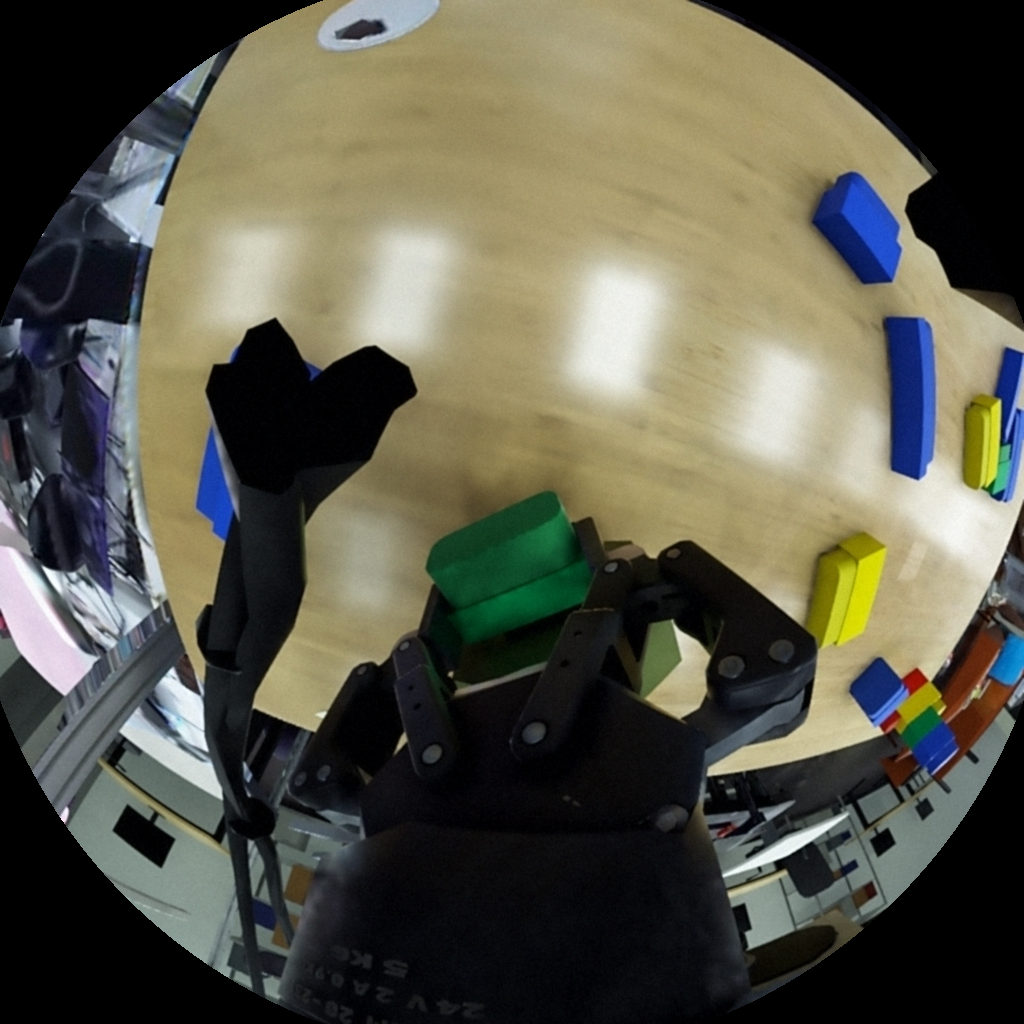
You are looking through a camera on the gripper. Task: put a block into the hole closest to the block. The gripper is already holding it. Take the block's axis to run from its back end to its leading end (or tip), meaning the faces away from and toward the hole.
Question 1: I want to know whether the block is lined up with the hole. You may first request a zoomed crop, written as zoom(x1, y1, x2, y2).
zoom(400, 400, 710, 710)
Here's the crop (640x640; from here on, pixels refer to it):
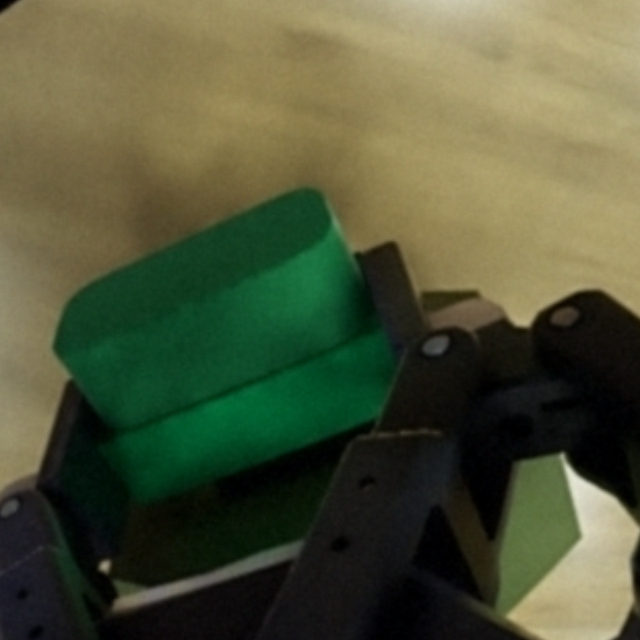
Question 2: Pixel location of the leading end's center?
(270, 409)
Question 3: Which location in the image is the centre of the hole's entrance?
(308, 426)
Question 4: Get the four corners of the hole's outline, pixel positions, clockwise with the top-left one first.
(183, 430), (429, 334), (462, 416), (173, 520)
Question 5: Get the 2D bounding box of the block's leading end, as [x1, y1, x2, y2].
[138, 314, 422, 506]
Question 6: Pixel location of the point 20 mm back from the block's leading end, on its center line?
(229, 342)
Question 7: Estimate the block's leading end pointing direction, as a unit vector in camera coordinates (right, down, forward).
[0.44, 0.80, 0.40]
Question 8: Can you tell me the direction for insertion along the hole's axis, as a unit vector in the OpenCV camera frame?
[0.43, 0.84, 0.34]
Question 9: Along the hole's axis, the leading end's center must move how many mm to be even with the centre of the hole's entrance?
8.7 mm
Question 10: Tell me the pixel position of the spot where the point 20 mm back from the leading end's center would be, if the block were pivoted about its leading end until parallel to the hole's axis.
(230, 337)
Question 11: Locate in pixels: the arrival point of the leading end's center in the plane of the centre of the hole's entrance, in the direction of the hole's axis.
(286, 437)
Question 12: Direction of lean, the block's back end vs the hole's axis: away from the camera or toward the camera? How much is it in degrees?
3.9° toward
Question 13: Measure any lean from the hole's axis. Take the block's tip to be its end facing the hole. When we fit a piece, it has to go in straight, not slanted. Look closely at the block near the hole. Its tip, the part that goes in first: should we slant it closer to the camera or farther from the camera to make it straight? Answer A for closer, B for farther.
A
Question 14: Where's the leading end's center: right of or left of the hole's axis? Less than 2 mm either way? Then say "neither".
Left
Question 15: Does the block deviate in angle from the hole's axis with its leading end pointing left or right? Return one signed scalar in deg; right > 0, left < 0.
1.7
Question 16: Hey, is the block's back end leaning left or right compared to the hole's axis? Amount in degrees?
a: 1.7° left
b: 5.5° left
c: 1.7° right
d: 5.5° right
a
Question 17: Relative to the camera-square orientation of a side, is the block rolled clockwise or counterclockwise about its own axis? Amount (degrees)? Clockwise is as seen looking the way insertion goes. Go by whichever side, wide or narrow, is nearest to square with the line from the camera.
15.5° clockwise
